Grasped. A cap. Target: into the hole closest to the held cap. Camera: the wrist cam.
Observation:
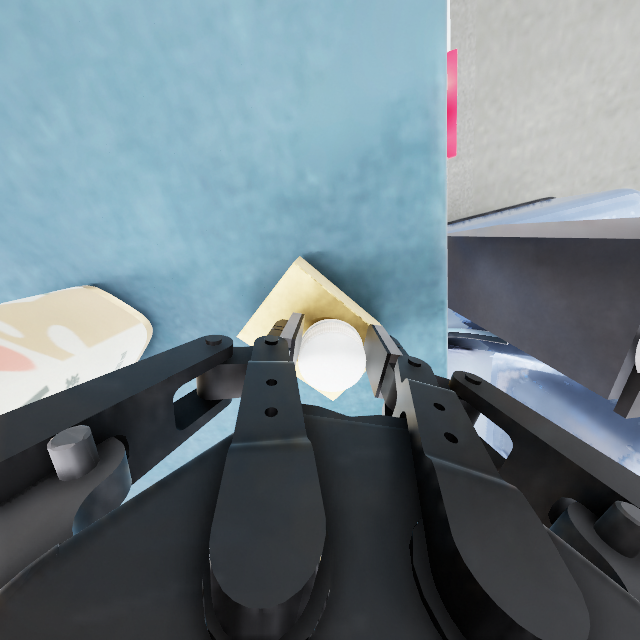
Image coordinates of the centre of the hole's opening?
[325, 347]
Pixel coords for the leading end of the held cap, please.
[331, 348]
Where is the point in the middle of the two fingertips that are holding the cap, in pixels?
[334, 338]
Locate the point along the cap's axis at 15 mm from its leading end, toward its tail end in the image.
[331, 360]
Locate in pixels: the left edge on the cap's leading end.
[300, 350]
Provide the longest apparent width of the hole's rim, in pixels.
66 px
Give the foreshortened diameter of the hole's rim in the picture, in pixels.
58 px
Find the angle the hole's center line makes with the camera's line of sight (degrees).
29 degrees
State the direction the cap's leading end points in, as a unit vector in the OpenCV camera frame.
[0.02, -0.29, 0.96]
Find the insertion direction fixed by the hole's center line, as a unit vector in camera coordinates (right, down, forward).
[0.00, -0.37, 0.93]
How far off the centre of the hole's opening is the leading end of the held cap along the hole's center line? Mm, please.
3 mm
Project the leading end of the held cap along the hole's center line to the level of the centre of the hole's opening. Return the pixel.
[330, 345]
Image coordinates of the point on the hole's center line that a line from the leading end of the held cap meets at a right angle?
[325, 350]
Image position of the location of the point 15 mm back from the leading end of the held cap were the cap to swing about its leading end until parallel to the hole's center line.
[332, 362]
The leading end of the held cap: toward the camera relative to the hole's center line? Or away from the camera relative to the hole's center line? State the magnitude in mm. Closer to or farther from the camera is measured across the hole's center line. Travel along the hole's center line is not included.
Toward, 1 mm
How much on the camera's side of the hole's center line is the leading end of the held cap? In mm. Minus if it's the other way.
1
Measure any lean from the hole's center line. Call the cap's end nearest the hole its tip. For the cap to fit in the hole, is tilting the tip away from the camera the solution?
No
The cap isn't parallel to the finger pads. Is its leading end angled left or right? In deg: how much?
0 degrees
